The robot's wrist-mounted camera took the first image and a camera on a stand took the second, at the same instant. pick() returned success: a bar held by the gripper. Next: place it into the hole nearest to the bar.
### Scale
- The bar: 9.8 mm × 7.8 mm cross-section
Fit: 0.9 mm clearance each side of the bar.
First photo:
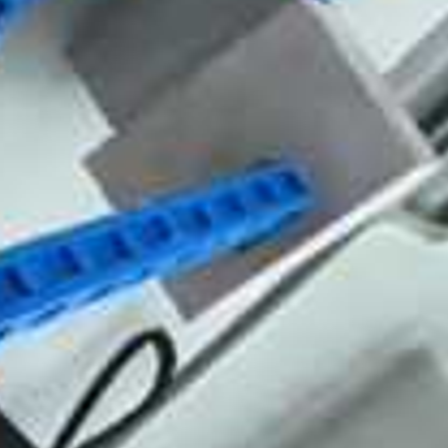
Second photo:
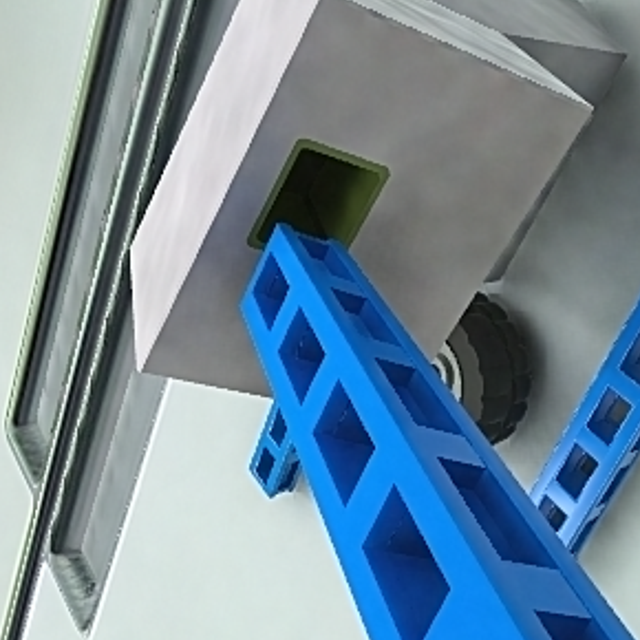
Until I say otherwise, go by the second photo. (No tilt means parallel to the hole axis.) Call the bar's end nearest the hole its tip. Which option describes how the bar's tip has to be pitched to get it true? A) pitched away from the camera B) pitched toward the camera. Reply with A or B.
B

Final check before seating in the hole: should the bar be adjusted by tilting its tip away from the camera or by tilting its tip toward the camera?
It should be adjusted by tilting its tip 8.6° toward the camera.

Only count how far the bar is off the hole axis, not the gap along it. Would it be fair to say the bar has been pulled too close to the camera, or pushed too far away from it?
pushed

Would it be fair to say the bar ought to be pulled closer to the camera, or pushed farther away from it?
pulled

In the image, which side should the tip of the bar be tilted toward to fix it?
Right

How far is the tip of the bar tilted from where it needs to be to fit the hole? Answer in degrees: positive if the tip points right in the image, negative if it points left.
-5.3°

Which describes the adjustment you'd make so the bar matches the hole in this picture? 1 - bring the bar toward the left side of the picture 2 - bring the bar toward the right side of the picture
2

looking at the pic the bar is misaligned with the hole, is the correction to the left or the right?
to the right
